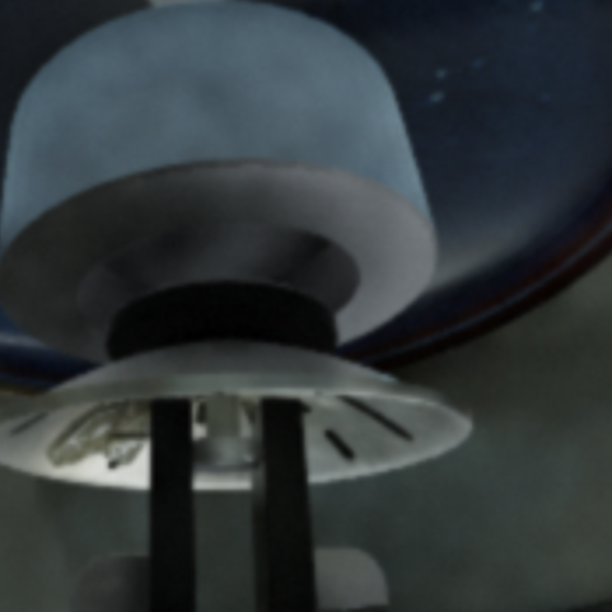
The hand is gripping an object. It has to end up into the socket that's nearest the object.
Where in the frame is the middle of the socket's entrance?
(219, 299)

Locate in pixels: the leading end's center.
(220, 317)

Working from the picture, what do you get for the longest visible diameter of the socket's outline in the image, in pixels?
284 px

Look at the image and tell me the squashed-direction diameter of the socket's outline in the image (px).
126 px

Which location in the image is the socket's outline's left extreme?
(80, 312)

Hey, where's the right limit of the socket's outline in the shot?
(358, 287)

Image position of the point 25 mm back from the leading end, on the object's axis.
(225, 451)

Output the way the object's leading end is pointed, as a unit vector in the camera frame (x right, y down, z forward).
[-0.03, -0.93, 0.37]

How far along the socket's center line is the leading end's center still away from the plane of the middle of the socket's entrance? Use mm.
2.4 mm

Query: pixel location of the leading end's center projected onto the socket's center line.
(220, 311)

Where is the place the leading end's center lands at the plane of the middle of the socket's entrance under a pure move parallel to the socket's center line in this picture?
(219, 305)

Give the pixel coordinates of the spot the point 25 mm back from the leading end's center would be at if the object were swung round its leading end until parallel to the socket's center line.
(233, 450)

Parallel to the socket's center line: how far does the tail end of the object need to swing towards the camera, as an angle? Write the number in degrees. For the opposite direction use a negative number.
1

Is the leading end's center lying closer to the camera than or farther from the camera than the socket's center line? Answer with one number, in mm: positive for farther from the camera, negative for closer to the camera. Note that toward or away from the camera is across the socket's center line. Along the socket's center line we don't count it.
2.5

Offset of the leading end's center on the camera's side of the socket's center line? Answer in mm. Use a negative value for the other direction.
-2.5
